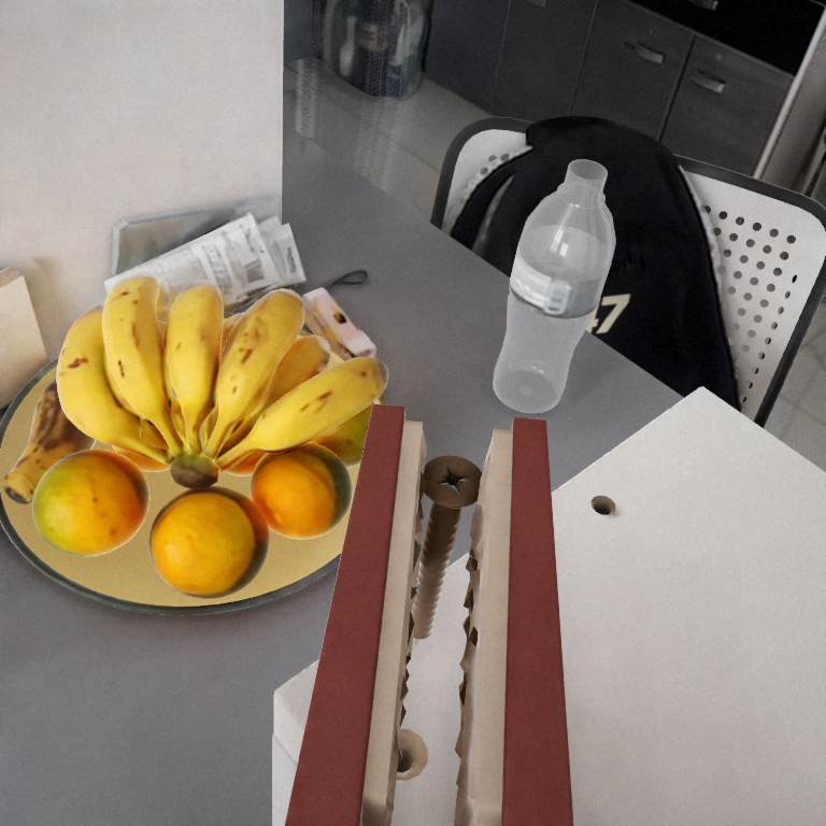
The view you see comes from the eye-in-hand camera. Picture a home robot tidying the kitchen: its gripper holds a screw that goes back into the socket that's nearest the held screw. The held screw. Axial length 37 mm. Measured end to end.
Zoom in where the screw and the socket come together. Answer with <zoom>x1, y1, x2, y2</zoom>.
<zoom>200, 456, 570, 826</zoom>
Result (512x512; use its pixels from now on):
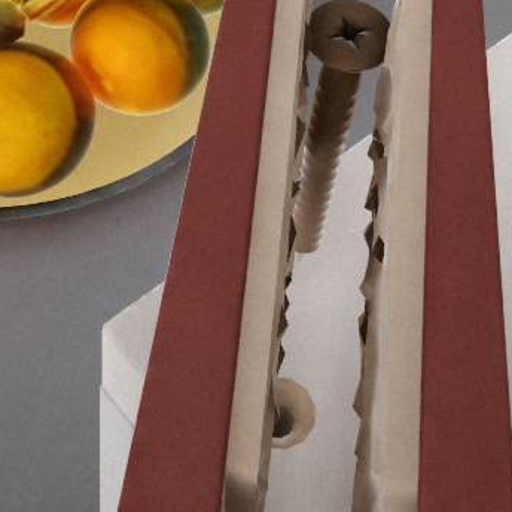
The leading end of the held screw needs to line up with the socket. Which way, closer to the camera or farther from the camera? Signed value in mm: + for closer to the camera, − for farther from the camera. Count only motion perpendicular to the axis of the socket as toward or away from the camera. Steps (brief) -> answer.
Lower end at (298, 262), socket at (279, 412)
Gap along the axis ≈ 14.8 mm
Pushed straight in, it lands at (282, 331)
Its miss has a component of 79.5 px farther from the camera
Scale that way ≈ 8.88 px/mm
Offset = 79.5 / 8.88 = 9.0 mm
So: 9.0
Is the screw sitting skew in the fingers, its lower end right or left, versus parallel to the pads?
left
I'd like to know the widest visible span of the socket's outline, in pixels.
63
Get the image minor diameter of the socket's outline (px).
60
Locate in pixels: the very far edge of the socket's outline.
(286, 382)
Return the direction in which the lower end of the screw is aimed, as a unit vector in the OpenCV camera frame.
[-0.11, 0.69, 0.72]
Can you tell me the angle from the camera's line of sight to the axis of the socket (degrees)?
24
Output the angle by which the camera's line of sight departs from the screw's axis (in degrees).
30
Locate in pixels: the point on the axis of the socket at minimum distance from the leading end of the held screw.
(295, 347)
